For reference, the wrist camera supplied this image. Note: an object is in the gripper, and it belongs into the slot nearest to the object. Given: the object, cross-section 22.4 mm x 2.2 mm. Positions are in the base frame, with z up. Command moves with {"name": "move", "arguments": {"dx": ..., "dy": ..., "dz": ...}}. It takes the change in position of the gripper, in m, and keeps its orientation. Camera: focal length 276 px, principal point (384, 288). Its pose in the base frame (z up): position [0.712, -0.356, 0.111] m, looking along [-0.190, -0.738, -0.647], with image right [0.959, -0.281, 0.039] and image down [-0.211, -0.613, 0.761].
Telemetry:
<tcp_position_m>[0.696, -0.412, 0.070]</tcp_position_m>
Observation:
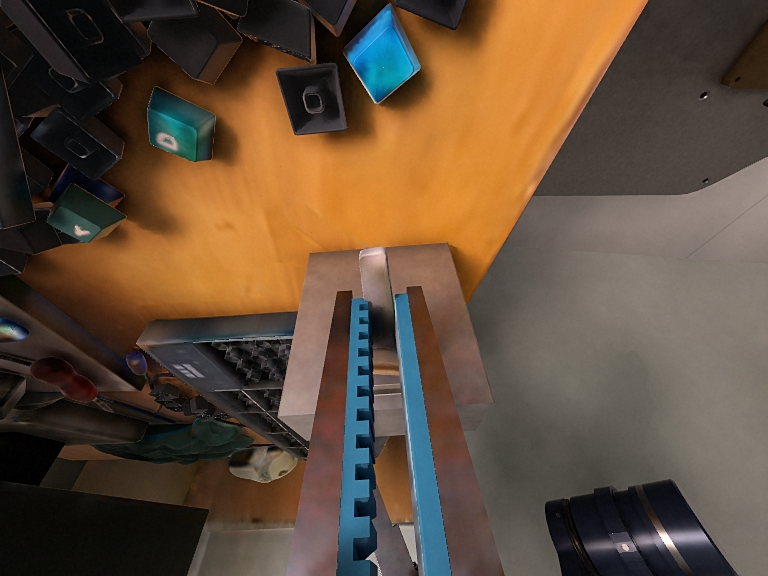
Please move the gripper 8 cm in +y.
{"name": "move", "arguments": {"dx": 0.000, "dy": 0.080, "dz": 0.000}}
